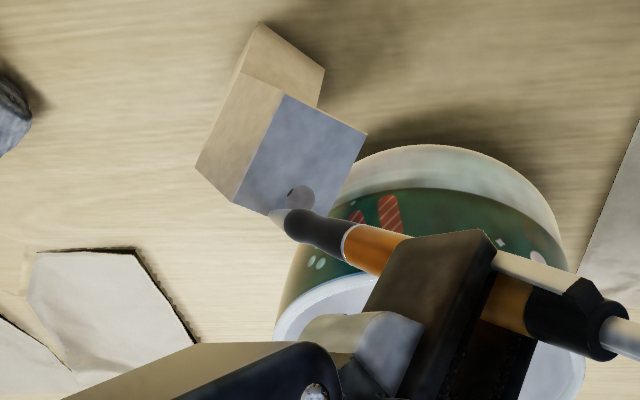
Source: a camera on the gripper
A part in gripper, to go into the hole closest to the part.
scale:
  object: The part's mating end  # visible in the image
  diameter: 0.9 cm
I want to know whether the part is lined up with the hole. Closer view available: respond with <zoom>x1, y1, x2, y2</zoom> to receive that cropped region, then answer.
<zoom>190, 150, 340, 300</zoom>
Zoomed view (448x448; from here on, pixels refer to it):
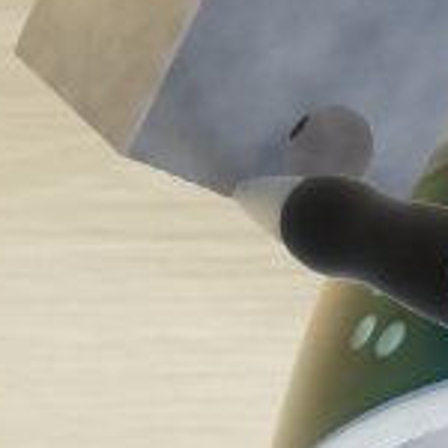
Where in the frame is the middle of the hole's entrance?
(329, 151)
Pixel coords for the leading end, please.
(243, 193)
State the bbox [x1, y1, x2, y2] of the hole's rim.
[285, 105, 373, 196]
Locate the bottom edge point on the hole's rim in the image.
(330, 196)
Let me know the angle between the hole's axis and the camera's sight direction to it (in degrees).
29
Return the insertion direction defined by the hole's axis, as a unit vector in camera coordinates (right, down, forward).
[-0.42, -0.29, 0.86]
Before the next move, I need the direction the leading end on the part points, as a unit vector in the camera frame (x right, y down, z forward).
[-0.49, -0.13, 0.86]
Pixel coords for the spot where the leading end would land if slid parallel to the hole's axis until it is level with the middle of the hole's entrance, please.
(238, 189)
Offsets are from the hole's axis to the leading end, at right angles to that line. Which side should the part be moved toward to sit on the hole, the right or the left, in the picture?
right
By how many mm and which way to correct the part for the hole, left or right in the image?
11 mm right
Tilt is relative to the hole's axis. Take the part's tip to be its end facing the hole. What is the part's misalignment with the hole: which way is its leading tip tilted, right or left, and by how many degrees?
Left, 5 degrees
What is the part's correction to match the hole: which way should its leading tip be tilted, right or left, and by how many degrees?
Right, 5 degrees
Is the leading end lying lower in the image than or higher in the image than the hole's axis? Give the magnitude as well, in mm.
3 mm lower
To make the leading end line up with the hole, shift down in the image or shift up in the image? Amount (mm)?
3 mm up
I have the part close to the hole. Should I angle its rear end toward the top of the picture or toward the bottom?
Bottom
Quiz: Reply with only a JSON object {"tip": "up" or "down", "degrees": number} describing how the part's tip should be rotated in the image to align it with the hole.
{"tip": "up", "degrees": 9}
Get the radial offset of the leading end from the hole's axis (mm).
11
